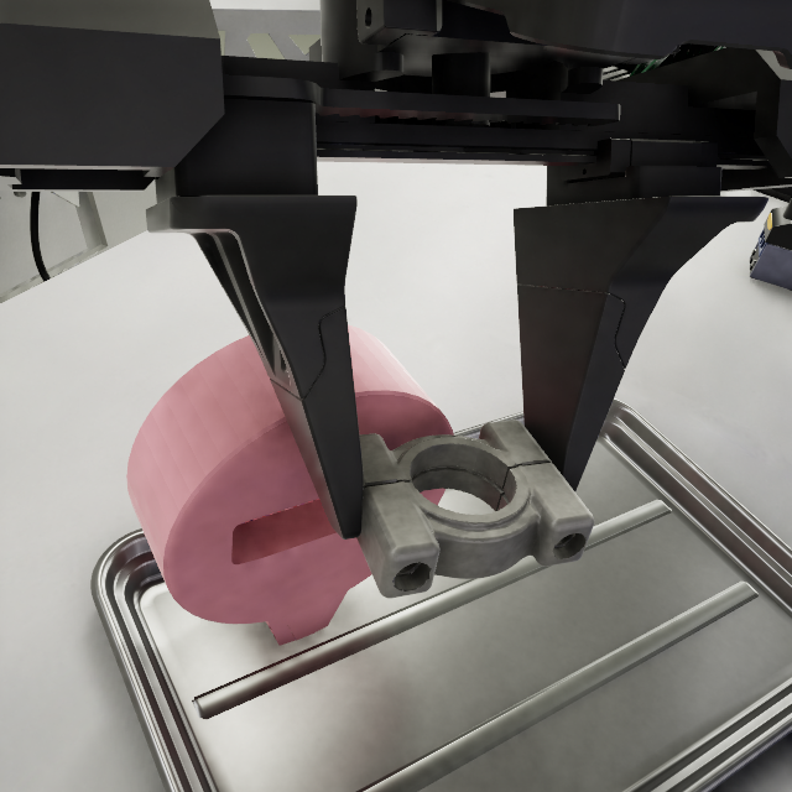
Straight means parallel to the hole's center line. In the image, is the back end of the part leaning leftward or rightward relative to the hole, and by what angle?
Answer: Leftward, 7°
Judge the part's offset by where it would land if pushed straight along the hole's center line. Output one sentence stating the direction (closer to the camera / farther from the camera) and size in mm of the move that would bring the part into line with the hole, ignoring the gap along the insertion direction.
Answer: Move it 19.2 mm farther from the camera.
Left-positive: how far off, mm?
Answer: -32.1 mm
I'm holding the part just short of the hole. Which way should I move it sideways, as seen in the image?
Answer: Left.
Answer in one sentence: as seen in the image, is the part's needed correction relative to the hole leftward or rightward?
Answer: Its needed correction is leftward.
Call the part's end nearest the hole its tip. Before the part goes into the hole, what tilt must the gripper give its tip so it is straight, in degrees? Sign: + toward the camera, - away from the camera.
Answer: +11°
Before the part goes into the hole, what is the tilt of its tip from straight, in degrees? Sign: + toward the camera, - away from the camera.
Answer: -11°
